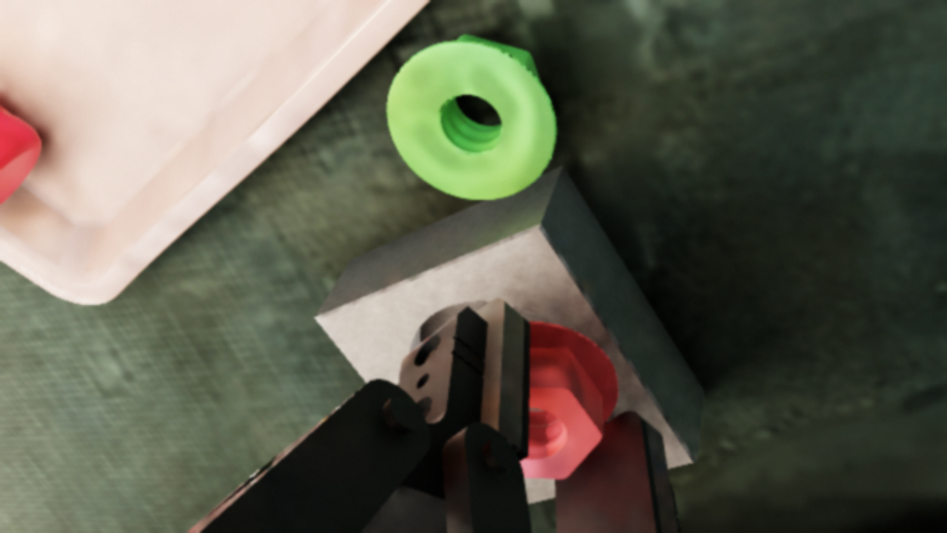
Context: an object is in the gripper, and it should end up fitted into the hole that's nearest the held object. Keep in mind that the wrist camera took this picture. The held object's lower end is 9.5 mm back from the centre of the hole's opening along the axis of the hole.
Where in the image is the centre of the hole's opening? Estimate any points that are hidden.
(498, 376)
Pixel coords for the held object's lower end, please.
(533, 386)
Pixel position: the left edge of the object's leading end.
(450, 368)
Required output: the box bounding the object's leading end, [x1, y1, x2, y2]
[448, 320, 618, 447]
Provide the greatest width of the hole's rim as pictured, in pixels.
187 px
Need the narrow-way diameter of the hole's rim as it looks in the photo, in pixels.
136 px
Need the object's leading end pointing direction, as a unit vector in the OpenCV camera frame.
[0.08, -0.57, 0.81]
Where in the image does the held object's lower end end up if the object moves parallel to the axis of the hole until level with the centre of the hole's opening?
(542, 356)
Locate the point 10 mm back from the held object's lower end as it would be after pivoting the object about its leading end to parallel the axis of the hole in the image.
(522, 421)
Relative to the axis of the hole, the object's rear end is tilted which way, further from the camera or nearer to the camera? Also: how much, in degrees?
nearer, 2°
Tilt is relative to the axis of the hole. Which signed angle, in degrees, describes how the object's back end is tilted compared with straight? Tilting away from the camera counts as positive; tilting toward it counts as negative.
-2°
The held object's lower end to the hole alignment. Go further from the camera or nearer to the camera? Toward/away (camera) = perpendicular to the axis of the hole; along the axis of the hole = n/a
further
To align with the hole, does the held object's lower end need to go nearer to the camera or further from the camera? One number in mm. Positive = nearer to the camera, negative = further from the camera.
-9.5
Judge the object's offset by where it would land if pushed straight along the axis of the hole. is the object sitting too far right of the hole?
yes
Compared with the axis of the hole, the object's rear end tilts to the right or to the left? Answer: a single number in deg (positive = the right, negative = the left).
10
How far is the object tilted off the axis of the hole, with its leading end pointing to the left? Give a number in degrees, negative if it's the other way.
10
